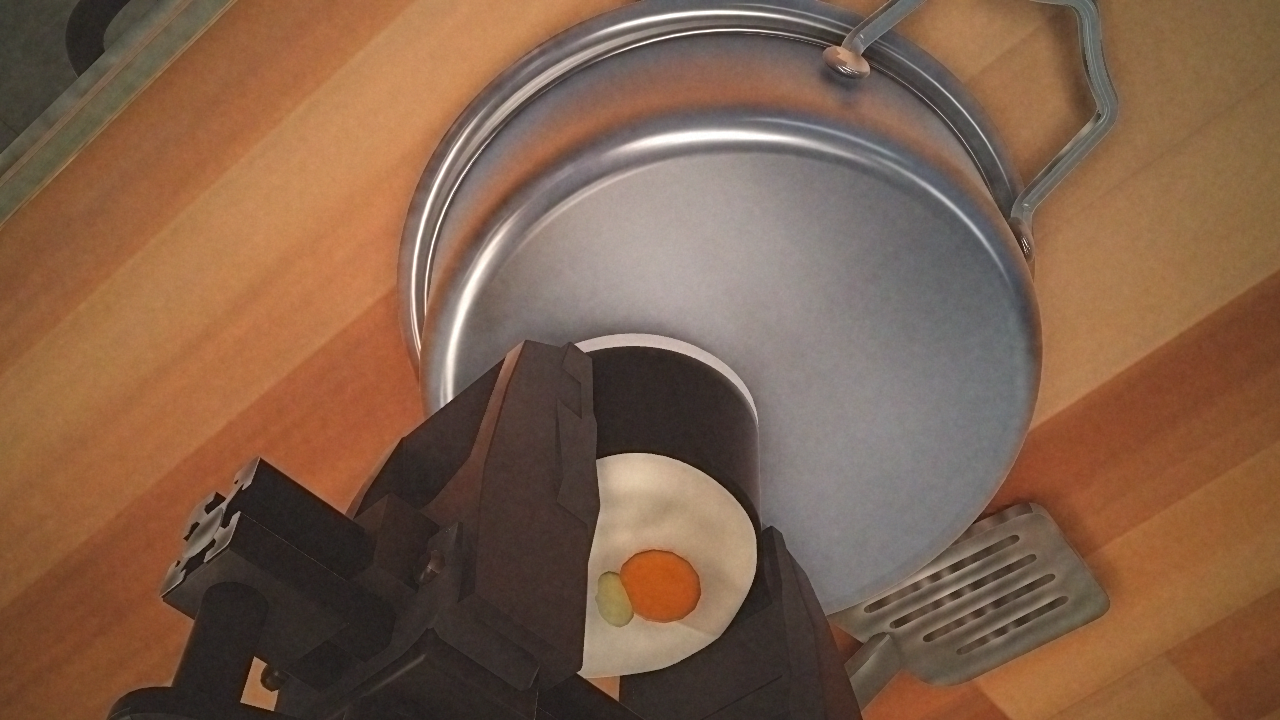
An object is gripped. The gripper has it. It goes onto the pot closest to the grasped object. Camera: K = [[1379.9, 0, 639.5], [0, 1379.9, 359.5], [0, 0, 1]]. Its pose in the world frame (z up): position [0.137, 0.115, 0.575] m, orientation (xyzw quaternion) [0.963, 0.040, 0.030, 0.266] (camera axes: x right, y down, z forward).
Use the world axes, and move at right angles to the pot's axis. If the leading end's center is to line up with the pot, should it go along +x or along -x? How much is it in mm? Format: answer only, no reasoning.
16 mm +x
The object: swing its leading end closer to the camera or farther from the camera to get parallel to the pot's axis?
Farther
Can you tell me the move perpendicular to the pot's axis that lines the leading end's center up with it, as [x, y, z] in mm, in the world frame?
[15.6, -0.1, 0.0]
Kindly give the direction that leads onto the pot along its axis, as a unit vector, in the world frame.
[0.00, 0.00, -1.00]
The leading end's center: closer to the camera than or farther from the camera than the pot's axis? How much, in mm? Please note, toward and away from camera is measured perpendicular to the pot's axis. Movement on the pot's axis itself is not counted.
3 mm closer
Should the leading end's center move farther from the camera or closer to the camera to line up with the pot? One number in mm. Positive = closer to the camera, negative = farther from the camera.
-3
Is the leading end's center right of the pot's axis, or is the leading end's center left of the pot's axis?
Left
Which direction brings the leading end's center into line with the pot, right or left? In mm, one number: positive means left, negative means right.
-15
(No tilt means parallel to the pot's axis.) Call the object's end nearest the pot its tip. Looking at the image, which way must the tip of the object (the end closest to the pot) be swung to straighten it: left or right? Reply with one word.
left
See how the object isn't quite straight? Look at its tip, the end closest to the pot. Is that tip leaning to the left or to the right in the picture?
Right
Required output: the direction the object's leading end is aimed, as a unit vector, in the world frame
[0.06, 0.17, -0.98]
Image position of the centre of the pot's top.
[734, 410]
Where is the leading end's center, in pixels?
[623, 439]
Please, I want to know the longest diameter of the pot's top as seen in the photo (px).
603
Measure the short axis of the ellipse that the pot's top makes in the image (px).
503
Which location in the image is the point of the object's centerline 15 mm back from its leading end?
[616, 523]
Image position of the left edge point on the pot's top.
[437, 442]
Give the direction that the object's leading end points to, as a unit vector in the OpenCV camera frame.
[0.04, -0.65, 0.76]
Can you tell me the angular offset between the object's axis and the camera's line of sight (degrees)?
44
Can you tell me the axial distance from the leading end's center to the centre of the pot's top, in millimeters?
9
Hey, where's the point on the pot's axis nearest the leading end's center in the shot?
[741, 446]
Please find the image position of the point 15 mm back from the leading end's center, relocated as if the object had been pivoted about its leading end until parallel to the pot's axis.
[626, 508]
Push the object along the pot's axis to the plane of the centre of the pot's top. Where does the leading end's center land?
[621, 403]
